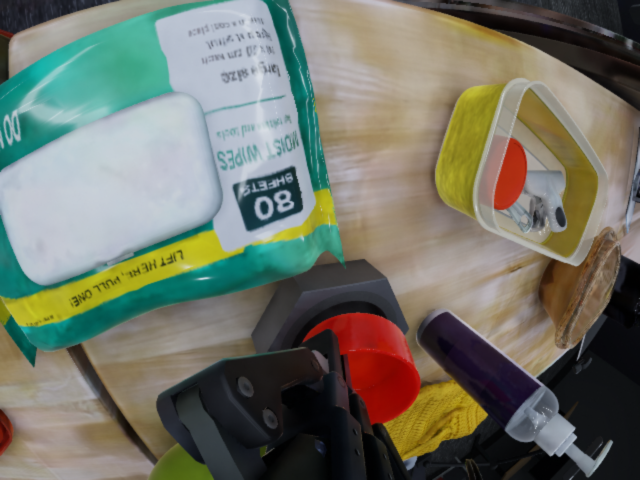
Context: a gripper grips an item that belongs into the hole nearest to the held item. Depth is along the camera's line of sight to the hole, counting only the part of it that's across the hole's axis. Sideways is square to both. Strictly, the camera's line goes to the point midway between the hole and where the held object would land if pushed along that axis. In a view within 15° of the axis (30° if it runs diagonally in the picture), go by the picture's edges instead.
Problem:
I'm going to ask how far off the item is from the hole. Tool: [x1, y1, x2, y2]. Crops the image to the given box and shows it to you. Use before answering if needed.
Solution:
[230, 250, 410, 430]
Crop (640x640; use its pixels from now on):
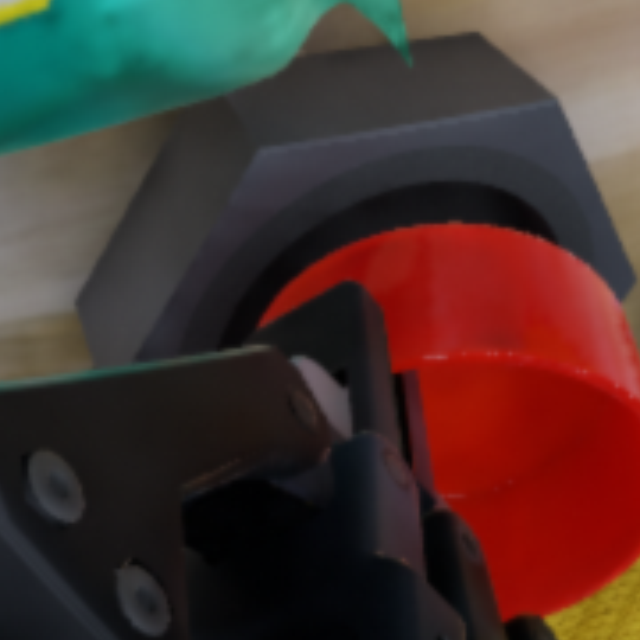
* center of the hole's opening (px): [398, 345]
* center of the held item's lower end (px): [439, 372]
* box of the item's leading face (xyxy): [248, 218, 627, 494]
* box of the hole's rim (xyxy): [212, 181, 564, 483]
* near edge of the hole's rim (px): [314, 226]
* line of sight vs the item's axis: 43 deg
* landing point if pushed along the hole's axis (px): [397, 313]
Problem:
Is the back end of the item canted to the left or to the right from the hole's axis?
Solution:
left
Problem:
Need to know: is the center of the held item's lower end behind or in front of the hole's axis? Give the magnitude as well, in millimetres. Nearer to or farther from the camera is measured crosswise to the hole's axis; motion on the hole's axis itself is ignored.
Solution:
in front, 8.0 mm
